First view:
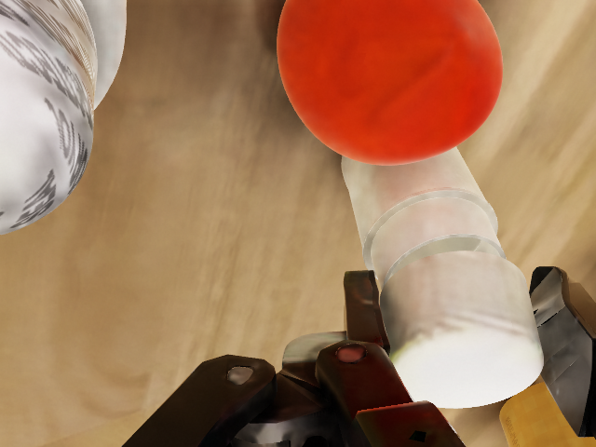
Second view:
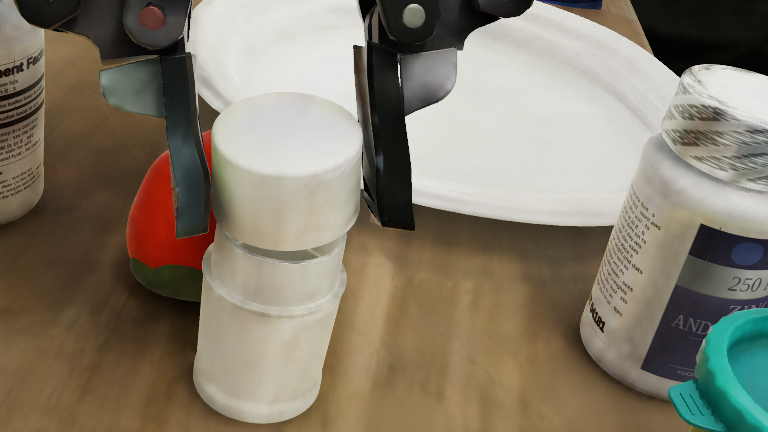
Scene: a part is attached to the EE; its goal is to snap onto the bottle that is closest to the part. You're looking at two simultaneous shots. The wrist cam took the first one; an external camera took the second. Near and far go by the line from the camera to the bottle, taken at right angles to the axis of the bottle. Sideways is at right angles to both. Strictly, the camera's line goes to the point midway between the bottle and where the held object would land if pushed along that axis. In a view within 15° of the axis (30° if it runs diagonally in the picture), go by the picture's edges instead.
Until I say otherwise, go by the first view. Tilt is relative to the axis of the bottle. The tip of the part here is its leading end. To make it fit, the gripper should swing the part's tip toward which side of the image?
Left

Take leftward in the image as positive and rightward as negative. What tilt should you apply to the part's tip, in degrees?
9°

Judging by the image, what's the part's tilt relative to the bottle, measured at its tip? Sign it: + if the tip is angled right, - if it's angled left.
9°

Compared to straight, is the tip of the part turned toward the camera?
Yes

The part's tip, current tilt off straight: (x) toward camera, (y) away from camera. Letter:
x
